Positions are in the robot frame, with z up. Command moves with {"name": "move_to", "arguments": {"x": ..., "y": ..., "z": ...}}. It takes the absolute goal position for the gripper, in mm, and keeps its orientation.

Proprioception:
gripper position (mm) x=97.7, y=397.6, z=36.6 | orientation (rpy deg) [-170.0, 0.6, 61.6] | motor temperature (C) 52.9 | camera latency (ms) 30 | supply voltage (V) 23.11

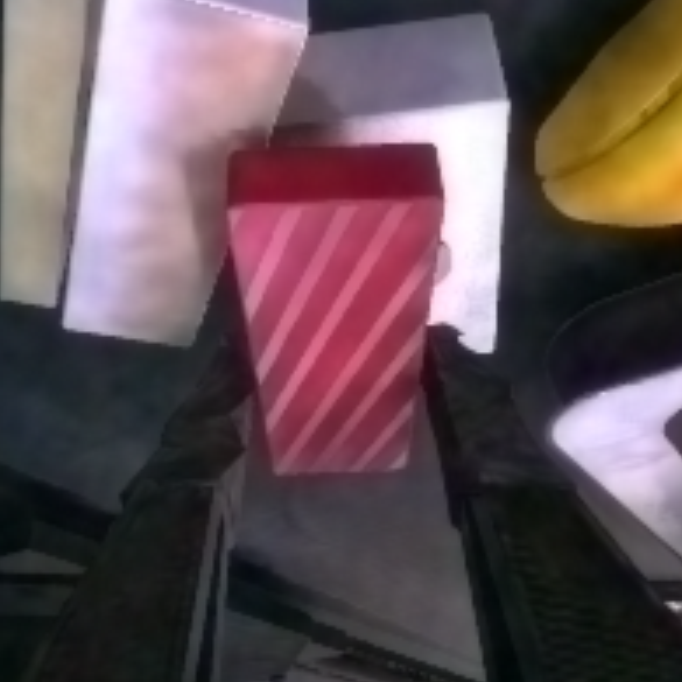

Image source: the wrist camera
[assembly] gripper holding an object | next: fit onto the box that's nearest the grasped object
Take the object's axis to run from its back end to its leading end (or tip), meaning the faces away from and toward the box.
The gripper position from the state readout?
x=97.7, y=397.6, z=36.6
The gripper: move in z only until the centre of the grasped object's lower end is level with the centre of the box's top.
{"name": "move_to", "arguments": {"x": 97.7, "y": 397.6, "z": 19.0}}
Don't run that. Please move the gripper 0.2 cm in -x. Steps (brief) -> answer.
Now at x=97.7, y=397.6, z=36.6
Move by x=-2.0, y=0.0, z=0.0
x: 97.7 - 2.0 = 95.7
y: 397.6 + 0.0 = 397.6
z: 36.6 + 0.0 = 36.6
=> {"name": "move_to", "arguments": {"x": 95.7, "y": 397.6, "z": 36.6}}
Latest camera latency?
30 ms
